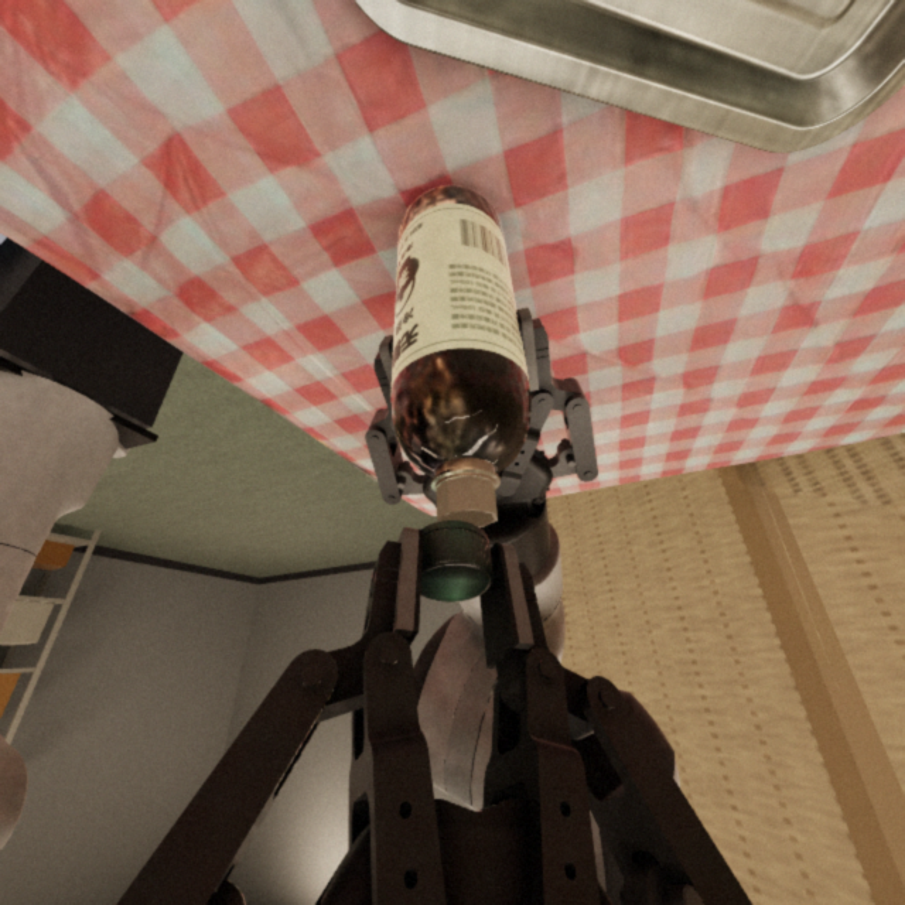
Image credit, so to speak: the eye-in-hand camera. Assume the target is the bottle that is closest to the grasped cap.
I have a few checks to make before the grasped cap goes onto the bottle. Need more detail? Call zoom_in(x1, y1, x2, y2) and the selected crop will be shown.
zoom_in(340, 440, 530, 630)
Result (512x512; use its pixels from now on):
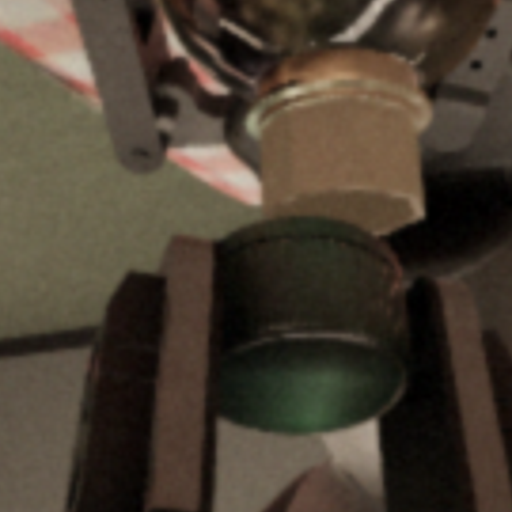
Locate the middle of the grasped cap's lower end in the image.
(298, 278)
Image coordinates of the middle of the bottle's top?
(344, 214)
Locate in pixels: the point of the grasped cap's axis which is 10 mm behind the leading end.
(300, 339)
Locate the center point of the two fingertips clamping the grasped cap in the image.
(304, 334)
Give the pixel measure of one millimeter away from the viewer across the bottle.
2.2
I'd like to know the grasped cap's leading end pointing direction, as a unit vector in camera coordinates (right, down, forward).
[-0.03, -0.66, 0.75]
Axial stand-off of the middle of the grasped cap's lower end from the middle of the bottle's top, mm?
8.3 mm
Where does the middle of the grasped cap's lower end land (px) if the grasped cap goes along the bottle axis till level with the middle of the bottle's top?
(296, 223)
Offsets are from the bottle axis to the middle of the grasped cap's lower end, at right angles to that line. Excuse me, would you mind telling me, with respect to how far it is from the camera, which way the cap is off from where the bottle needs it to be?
Too far from the camera
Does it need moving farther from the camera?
No.
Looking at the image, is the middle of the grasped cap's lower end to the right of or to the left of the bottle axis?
left
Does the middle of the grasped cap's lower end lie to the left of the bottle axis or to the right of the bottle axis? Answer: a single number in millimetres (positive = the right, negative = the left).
-7.1
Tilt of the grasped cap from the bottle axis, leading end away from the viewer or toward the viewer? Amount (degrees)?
19.5° away
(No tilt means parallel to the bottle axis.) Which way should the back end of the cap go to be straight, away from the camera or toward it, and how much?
Away from the camera, 19.5 degrees.
